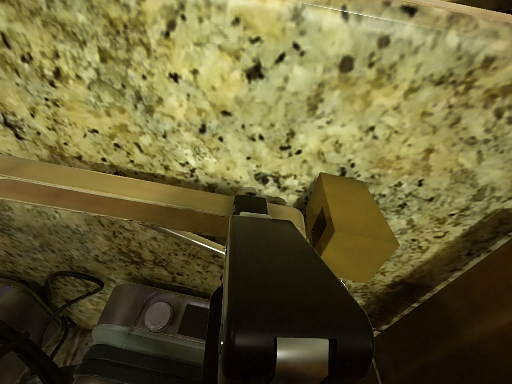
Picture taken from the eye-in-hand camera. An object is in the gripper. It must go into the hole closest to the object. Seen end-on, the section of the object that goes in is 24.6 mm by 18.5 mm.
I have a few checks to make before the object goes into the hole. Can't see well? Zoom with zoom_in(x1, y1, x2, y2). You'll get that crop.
zoom_in(160, 120, 370, 330)
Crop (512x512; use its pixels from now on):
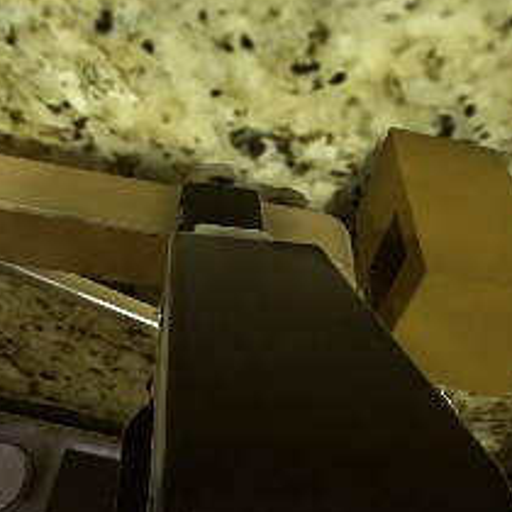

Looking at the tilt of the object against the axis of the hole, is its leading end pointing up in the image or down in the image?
Up

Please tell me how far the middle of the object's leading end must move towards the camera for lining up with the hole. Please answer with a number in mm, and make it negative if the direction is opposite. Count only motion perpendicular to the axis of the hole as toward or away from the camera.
2.8

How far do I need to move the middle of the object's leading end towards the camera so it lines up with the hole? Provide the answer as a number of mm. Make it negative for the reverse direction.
2.8

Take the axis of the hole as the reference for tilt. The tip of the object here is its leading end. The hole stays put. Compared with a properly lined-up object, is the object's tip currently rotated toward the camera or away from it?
The tip is rotated 3° away from the camera.

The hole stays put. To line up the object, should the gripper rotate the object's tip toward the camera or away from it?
Rotate the tip 3° toward the camera.

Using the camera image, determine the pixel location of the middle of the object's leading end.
[351, 270]

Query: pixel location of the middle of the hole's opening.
[385, 264]

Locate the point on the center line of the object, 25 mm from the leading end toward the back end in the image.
[267, 255]

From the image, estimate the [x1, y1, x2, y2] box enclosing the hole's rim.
[368, 209, 406, 319]

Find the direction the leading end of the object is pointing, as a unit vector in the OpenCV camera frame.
[0.98, 0.18, 0.04]

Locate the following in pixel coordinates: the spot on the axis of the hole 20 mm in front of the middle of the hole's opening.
[317, 249]

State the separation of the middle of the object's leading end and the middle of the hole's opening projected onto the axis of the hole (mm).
8.7

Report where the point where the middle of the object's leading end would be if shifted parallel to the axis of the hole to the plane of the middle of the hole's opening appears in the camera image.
[380, 276]

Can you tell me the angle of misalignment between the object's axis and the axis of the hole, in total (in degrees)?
3
